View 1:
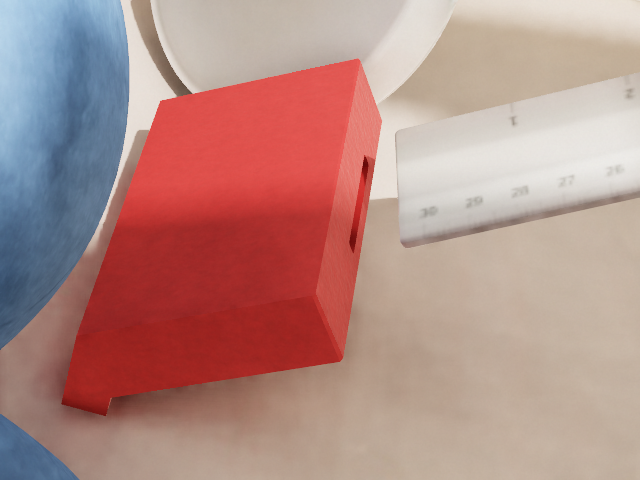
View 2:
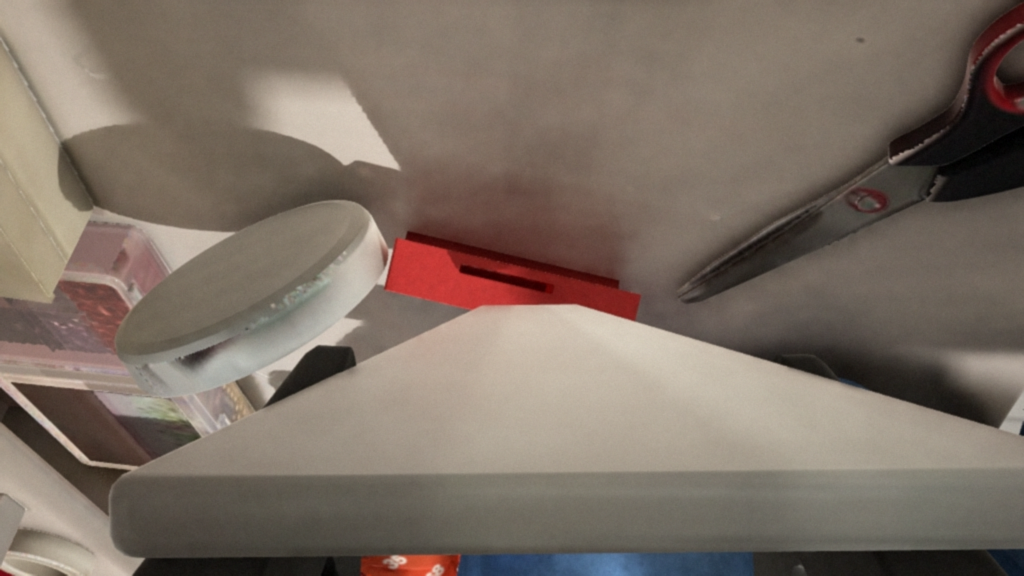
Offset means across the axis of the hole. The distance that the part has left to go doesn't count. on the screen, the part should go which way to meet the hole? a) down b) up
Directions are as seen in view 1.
a
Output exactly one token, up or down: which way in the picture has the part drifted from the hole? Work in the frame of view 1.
up
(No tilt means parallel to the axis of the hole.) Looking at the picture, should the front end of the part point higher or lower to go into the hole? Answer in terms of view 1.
higher
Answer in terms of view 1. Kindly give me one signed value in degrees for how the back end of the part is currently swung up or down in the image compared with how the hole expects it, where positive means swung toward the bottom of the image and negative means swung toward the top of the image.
-2°
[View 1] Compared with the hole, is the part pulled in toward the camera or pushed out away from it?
Pulled in
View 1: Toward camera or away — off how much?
12.3 mm toward the camera.
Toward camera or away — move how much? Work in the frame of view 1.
12.3 mm away from the camera.
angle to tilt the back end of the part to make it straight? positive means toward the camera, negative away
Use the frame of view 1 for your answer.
+3°
